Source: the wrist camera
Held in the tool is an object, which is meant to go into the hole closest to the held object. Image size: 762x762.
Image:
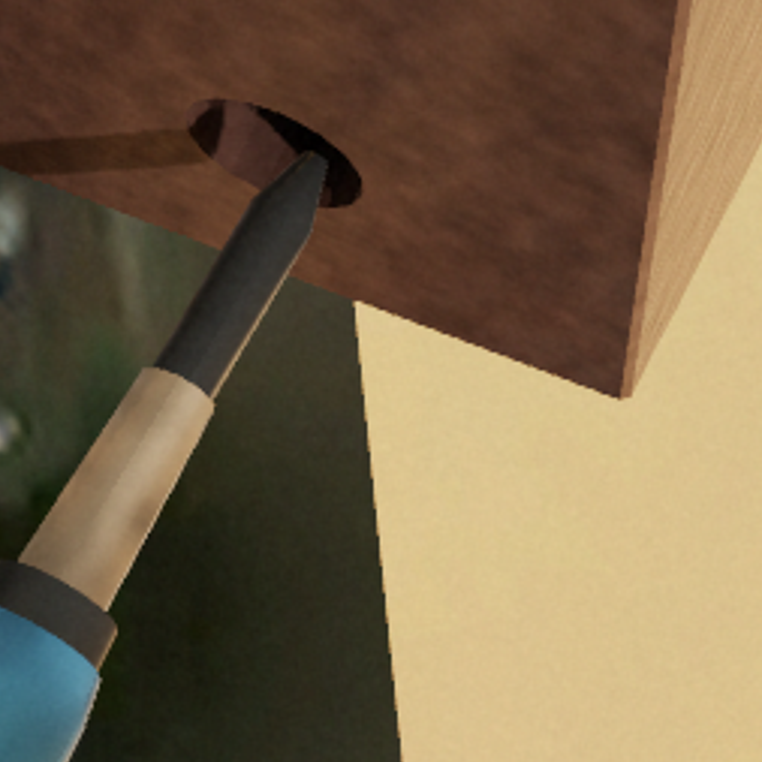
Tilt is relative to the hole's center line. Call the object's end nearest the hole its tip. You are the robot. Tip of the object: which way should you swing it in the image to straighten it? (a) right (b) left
b
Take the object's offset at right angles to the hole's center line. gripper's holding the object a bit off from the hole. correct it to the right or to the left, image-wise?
to the left
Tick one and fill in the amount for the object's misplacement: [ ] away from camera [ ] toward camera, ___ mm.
Toward camera, 6.2 mm
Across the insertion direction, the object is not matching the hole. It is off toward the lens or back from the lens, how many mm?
Toward the lens, 6.2 mm.
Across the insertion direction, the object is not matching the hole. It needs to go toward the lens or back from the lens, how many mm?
Back from the lens, 6.2 mm.
